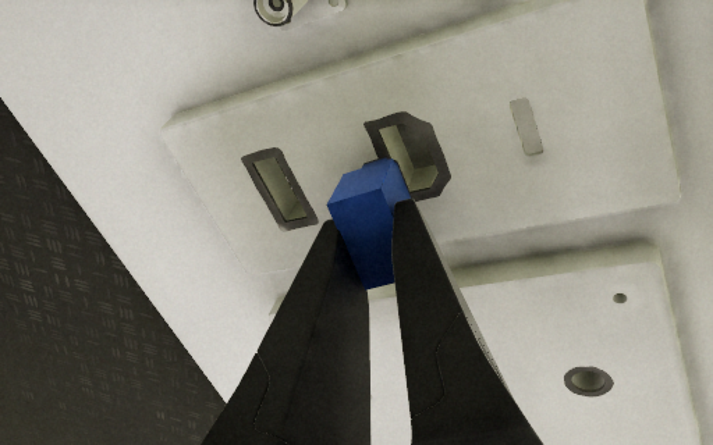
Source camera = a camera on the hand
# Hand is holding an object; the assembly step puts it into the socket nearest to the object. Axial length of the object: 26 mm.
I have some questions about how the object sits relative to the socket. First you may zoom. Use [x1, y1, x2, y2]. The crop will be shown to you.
[240, 80, 500, 340]
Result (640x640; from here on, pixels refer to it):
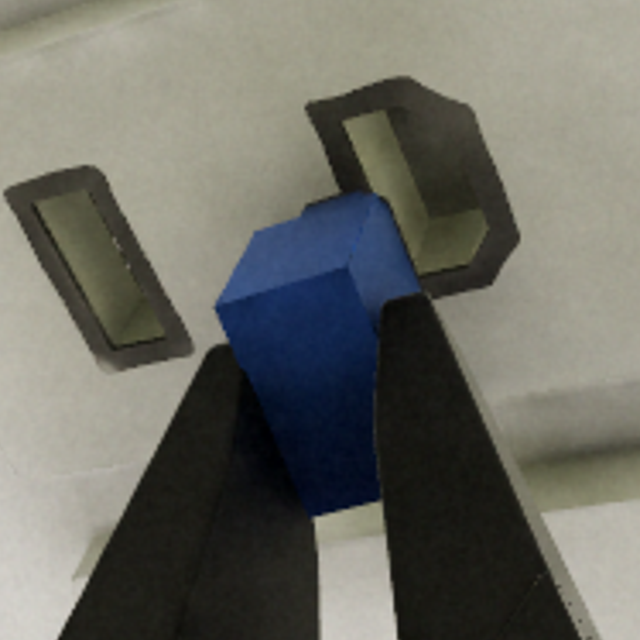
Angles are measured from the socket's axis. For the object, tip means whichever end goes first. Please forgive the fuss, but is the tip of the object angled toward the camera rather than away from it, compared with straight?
No
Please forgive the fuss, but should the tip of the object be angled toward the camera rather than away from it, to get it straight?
Yes
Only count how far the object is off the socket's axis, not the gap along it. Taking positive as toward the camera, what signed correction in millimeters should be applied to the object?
+8.1 mm
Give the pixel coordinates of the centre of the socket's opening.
(421, 192)
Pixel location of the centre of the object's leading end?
(373, 269)
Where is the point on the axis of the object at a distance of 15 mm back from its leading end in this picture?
(349, 337)
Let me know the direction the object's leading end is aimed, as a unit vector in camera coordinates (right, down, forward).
[0.19, -0.45, 0.87]
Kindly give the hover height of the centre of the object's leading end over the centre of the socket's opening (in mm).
3.1 mm
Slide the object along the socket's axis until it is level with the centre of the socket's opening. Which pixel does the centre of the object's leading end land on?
(380, 251)
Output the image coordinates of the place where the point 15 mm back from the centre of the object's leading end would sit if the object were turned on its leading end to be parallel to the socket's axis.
(337, 361)
